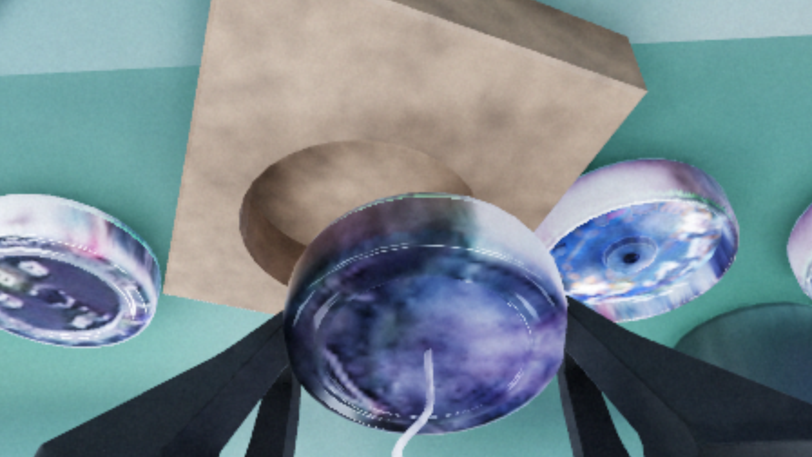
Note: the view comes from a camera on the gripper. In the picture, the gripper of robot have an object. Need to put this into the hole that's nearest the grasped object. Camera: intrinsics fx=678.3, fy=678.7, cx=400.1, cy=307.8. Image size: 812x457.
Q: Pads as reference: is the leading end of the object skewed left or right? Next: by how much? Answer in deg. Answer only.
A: 0 degrees
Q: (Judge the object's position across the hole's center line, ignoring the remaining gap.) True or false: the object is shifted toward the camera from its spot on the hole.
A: True
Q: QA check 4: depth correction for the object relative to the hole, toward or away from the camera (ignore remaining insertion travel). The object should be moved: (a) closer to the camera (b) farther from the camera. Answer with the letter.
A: b
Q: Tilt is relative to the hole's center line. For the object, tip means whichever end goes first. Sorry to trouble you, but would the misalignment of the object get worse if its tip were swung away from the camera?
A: Yes
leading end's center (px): (423, 300)
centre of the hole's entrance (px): (361, 234)
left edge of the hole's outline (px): (240, 235)
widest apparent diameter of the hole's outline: 243 px
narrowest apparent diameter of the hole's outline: 163 px
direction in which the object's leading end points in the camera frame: [0.00, -0.69, 0.73]
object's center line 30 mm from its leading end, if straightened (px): (429, 414)
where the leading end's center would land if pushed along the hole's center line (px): (418, 204)
